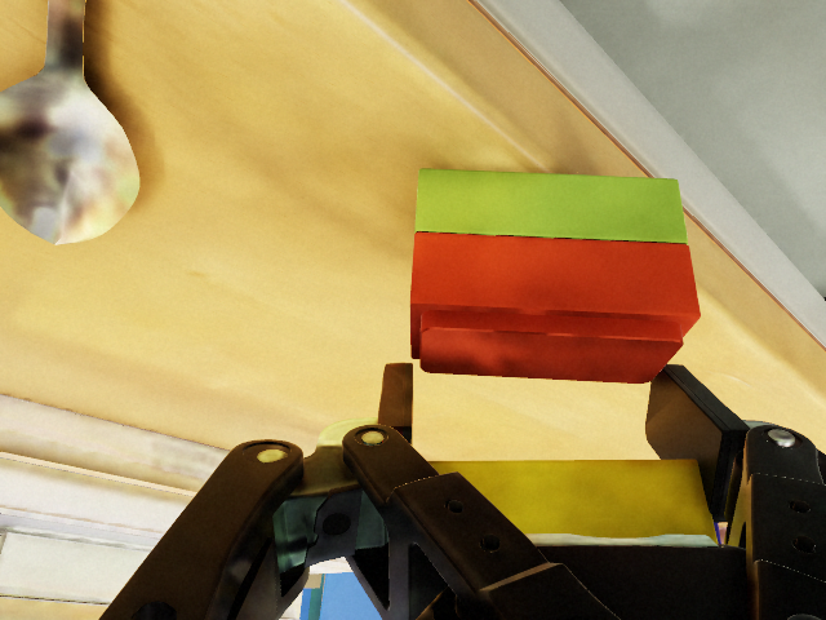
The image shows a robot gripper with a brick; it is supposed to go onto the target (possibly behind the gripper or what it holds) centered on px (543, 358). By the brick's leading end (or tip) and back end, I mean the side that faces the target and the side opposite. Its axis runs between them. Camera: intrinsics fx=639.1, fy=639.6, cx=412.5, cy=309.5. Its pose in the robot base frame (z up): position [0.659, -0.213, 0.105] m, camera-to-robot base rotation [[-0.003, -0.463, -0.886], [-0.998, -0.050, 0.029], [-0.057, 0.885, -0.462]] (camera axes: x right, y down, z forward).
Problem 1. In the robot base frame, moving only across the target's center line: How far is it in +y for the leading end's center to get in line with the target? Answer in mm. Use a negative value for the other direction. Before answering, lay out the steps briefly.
Move right ≈ 2.0 mm, along [0.18, -0.98, 0.00]
Move away from the camera ≈ -12.3 mm, along [-0.98, -0.18, 0.00]
y: 2.0 × -0.98 + -12.3 × -0.18 = 0.3 mm
So: 0.3
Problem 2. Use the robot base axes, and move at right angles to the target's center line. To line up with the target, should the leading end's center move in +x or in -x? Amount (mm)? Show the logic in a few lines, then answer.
Move right ≈ 2.0 mm, along [0.18, -0.98, 0.00]
Move away from the camera ≈ -12.3 mm, along [-0.98, -0.18, 0.00]
x: 2.0 × 0.18 + -12.3 × -0.98 = 12.4 mm
So: +x, 12.4 mm
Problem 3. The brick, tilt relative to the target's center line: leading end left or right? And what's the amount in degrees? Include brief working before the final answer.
Leading end at (538, 477)
10 mm back along its center line: (543, 521)
If it were straight, that would be at (540, 521)
The difference has a component of 3.1 px right
At about 4.45 px/mm, that's 3.1 / 4.45 = 0.7 mm
Its back end leans asin(0.7 / 10) = 4° that way, so its leading end points left
So: Left, 4 deg
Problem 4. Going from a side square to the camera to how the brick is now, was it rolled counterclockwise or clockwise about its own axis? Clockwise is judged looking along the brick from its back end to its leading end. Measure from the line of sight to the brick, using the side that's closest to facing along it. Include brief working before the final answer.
Across its leading end, its midline runs from (404, 478) to (672, 476)
Square to the camera, that would run from (406, 485) to (680, 469)
So it's rolled about 12° clockwise
So: Clockwise
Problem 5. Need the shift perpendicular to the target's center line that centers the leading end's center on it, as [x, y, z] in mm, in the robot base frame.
[12.5, 0.3, 0.0]
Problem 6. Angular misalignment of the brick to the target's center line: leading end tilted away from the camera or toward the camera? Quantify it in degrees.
0 deg
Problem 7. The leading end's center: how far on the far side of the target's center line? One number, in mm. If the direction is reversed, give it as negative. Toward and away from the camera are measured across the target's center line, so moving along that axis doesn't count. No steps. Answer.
12.3
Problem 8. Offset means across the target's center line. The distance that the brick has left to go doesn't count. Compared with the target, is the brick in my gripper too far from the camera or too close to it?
It's too far from the camera.
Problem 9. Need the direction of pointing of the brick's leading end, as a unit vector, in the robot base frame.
[-0.02, 0.07, -1.00]
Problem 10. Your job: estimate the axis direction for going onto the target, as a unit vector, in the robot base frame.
[0.00, 0.00, -1.00]
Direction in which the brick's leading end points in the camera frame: [-0.01, -0.88, 0.48]
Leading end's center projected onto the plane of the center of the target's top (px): (535, 378)
